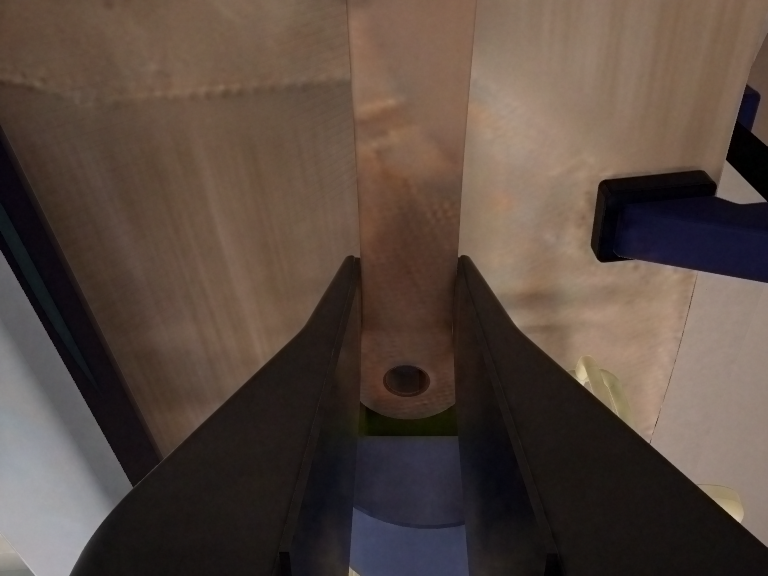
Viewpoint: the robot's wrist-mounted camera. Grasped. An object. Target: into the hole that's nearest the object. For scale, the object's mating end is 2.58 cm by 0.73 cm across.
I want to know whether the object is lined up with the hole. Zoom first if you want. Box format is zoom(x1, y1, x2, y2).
zoom(200, 50, 670, 520)
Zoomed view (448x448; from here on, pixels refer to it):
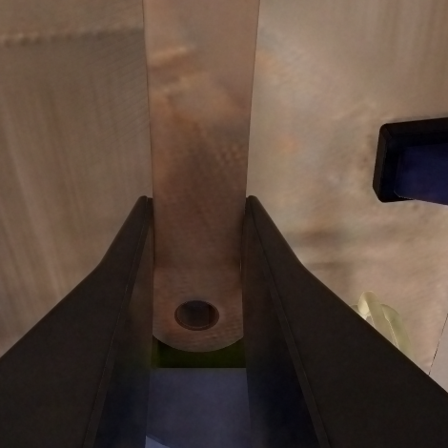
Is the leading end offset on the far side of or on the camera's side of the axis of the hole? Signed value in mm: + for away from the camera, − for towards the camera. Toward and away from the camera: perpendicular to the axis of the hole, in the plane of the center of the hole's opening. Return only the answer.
2.6
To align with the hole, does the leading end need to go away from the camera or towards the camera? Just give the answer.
towards
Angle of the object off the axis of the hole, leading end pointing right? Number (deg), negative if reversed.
-1.3
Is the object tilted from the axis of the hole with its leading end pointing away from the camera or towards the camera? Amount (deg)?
away, 0.9°
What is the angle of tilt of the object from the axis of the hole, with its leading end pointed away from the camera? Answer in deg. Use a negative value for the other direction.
0.9
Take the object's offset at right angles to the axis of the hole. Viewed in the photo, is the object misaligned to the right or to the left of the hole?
Left
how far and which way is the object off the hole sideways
4.3 mm left
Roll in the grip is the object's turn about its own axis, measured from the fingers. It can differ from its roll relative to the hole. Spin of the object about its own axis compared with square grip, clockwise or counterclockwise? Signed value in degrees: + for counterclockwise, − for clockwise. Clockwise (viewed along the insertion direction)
-1.5
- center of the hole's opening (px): [215, 352]
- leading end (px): [197, 341]
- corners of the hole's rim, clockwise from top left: [158, 337], [271, 337], [275, 367], [156, 367]
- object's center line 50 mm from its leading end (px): [199, 169]
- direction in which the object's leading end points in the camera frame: [0.01, 0.77, 0.64]
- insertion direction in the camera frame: [0.03, 0.78, 0.62]
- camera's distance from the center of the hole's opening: 14.8 cm
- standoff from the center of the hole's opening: 0.9 mm
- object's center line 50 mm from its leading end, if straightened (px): [193, 167]
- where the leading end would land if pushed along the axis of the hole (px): [197, 343]
